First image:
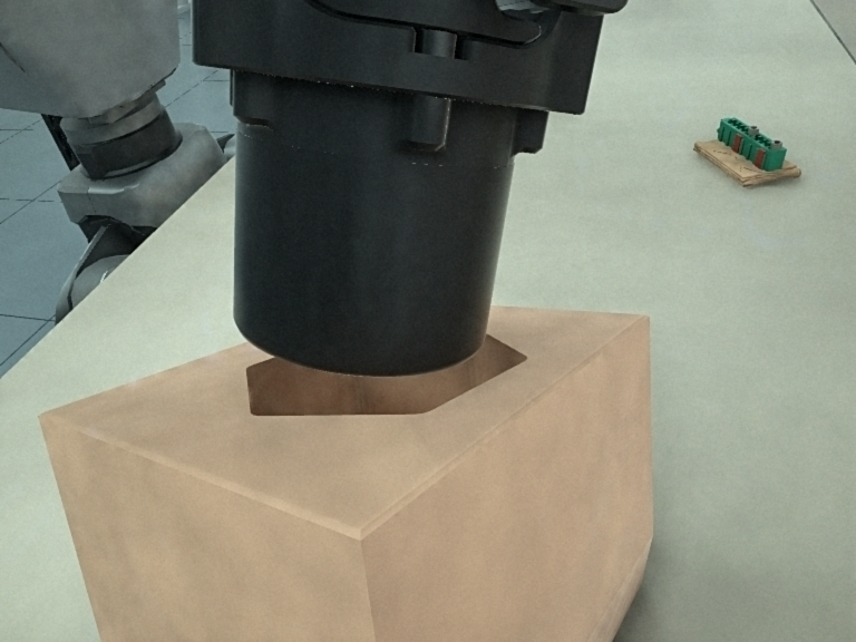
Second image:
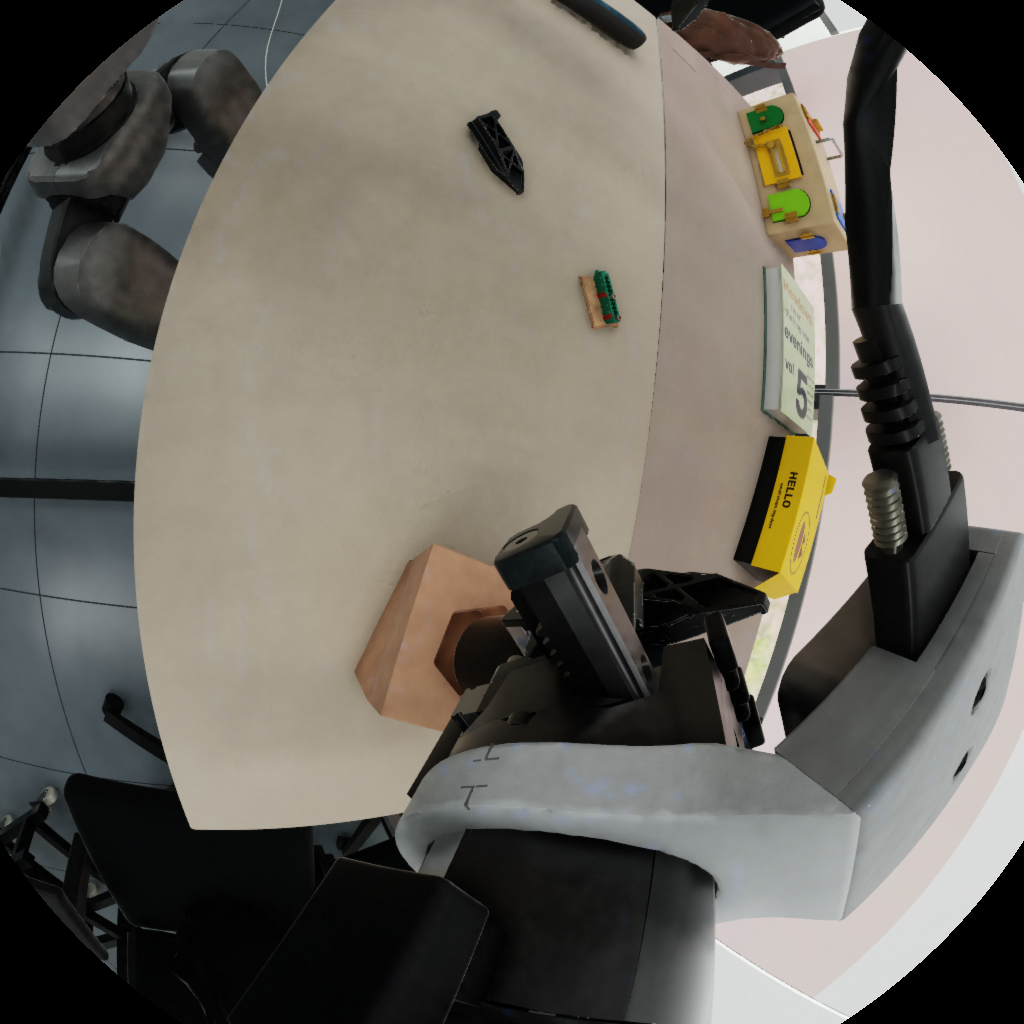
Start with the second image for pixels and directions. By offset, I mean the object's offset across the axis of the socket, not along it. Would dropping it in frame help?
No
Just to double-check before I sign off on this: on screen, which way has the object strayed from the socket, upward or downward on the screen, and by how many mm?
Downward, 3.5 mm
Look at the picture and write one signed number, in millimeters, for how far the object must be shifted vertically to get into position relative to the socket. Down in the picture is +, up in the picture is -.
-3.5 mm
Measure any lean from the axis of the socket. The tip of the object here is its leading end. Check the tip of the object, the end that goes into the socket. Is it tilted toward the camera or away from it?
Toward the camera
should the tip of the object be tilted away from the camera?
yes
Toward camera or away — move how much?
1.0 mm away from the camera.
